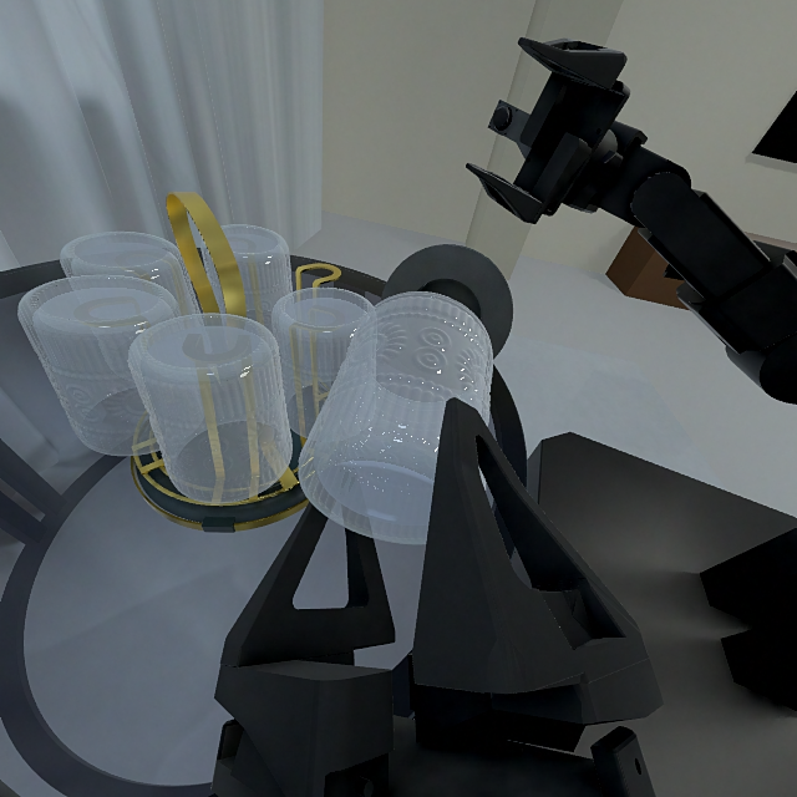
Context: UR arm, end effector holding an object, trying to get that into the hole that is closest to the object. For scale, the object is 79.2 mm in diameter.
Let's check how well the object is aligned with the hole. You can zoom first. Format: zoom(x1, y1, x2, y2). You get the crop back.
zoom(290, 170, 690, 570)
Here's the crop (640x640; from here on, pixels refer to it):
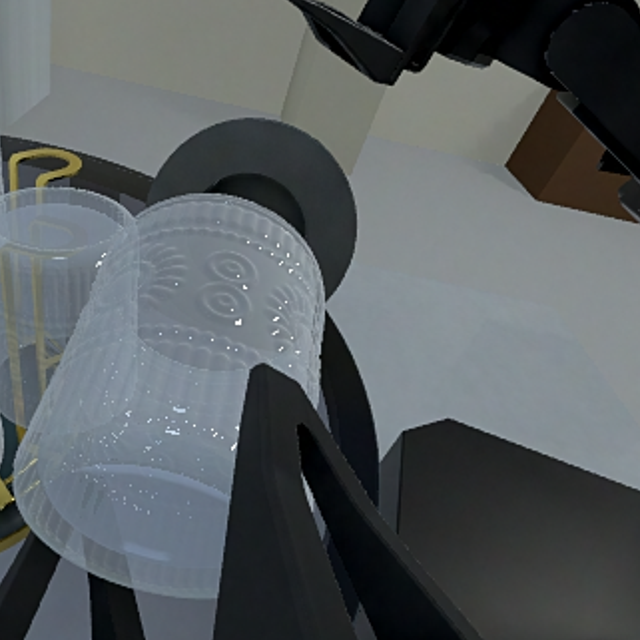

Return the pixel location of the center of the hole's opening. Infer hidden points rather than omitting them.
(244, 235)

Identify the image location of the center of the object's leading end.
(210, 295)

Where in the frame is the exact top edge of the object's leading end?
(208, 191)

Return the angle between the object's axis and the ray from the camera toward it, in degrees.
36°

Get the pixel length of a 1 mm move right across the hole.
1.4

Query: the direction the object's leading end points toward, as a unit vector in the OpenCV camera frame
[0.19, -0.68, 0.71]

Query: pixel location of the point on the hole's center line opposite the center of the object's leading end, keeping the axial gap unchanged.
(181, 323)

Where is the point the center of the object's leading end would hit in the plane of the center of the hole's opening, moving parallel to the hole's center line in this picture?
(261, 218)

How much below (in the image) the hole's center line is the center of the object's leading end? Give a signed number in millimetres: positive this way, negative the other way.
-11.7

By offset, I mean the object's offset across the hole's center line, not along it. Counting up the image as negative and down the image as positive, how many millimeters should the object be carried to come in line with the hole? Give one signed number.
+11.7 mm

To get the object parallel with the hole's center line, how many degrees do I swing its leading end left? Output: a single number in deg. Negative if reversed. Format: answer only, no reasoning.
-2

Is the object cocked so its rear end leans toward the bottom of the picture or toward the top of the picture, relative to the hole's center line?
Down

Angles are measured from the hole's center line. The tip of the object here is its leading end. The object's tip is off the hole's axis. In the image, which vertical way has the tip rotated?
Up
